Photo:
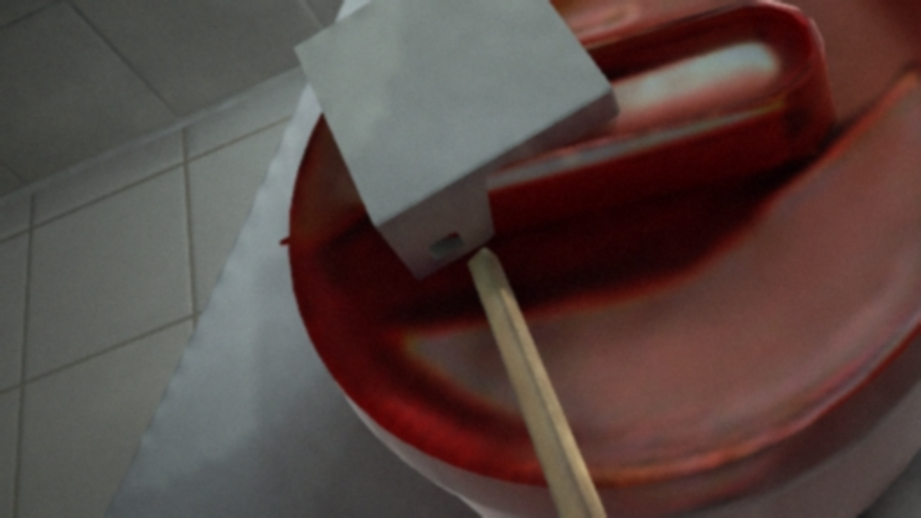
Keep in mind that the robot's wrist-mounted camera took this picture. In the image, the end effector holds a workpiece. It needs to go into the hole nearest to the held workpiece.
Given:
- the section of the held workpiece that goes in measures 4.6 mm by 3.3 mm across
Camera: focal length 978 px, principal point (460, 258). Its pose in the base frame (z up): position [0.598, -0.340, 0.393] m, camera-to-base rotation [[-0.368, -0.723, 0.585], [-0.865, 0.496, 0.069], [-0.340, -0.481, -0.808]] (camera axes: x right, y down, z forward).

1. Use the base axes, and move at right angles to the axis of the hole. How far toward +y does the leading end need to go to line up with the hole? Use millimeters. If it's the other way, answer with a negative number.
4.0
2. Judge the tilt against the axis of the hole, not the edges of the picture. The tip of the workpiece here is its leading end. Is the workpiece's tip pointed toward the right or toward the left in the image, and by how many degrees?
Toward the right, 4°
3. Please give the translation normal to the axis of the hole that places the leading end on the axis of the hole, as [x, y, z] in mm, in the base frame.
[0.0, 4.0, 4.4]
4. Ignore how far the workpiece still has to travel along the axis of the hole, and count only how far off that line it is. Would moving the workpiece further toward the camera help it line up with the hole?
Yes
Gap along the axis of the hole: 3.2 mm
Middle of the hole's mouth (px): (446, 246)
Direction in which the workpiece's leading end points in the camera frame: [-0.18, -0.49, 0.85]
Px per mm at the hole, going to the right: 5.9
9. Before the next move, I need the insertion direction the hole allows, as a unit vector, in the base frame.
[1.00, 0.00, 0.00]
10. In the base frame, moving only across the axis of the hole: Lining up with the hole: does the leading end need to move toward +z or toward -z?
+z
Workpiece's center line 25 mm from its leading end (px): (514, 343)
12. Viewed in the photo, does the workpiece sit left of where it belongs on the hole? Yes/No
No
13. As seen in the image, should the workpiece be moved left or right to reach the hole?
Left
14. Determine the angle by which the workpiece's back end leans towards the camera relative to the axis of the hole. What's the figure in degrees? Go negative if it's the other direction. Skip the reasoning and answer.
23
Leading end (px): (481, 260)
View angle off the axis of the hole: 53 degrees
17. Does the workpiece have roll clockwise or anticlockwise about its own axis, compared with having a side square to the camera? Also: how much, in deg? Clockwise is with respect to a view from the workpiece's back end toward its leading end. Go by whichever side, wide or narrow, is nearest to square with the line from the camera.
26 degrees anticlockwise
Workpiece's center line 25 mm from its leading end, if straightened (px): (542, 376)
